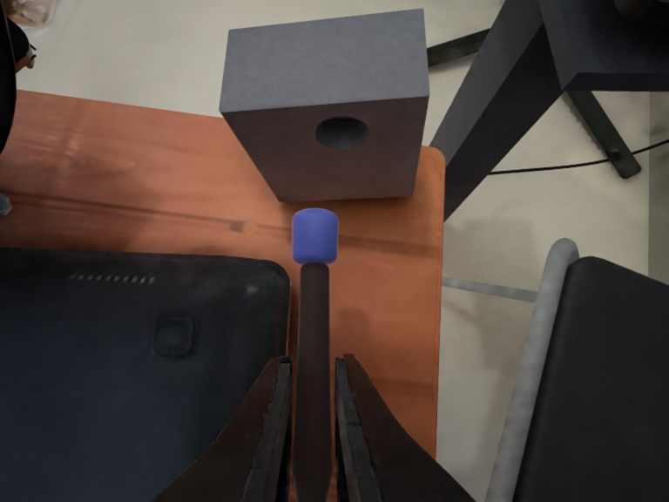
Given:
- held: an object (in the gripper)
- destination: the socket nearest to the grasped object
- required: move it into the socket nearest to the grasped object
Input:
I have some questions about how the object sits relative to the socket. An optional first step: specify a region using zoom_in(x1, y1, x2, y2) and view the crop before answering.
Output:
zoom_in(130, 10, 540, 420)
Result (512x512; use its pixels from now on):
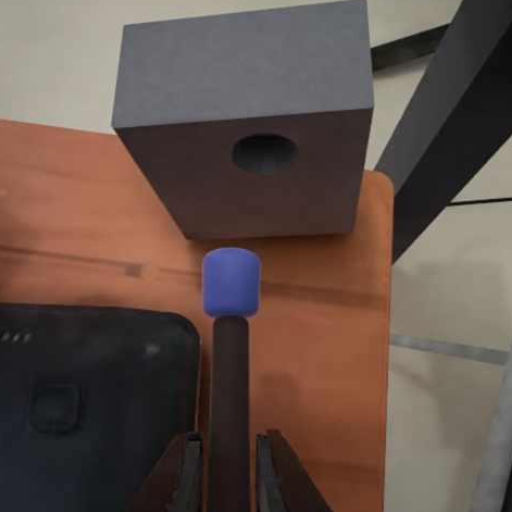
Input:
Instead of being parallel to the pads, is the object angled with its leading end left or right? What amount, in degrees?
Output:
Right, 1°
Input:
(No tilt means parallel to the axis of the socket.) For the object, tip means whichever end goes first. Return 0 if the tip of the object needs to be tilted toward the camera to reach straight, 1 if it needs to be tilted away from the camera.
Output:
1
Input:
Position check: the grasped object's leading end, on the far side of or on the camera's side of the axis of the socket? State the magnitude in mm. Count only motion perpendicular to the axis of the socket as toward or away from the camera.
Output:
Camera's side, 4.5 mm
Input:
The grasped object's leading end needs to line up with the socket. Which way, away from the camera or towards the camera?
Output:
Away
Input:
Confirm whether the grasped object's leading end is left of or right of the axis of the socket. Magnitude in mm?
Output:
Left, 7.5 mm
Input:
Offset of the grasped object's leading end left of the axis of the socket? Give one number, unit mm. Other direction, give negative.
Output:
7.5
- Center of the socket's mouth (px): (265, 155)
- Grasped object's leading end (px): (231, 252)
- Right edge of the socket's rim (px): (299, 156)
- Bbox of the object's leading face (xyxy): [203, 244, 259, 260]
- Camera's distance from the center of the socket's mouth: 12.2 cm
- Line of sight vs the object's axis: 74°
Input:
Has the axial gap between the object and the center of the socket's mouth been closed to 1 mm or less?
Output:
No
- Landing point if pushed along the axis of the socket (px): (235, 143)
